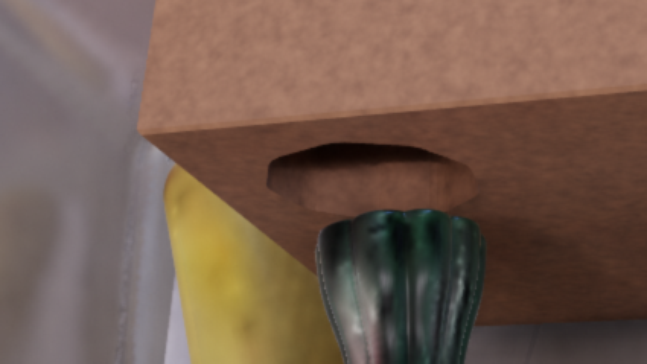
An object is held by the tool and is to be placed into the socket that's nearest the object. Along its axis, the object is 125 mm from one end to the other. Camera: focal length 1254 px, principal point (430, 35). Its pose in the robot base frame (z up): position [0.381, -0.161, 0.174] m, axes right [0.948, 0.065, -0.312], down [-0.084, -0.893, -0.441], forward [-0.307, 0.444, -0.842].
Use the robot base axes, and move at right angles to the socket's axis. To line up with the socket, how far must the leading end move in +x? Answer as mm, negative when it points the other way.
-3

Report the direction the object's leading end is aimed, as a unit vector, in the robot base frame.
[-0.05, 1.00, 0.00]

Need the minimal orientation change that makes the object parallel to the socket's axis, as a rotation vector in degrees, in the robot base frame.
[0, 0, -1]

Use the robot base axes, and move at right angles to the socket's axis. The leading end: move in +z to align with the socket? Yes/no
yes

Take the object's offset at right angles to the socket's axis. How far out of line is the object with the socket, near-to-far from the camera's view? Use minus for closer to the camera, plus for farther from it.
+2 mm

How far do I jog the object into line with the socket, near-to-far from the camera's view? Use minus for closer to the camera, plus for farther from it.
-2 mm

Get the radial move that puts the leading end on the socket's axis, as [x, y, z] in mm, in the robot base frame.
[-3.2, -0.1, 3.8]
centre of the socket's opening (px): (372, 183)
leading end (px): (402, 230)
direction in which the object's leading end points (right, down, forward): [0.02, -0.89, 0.46]
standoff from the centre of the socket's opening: 6 mm
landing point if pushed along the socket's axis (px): (403, 191)
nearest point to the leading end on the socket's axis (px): (370, 223)
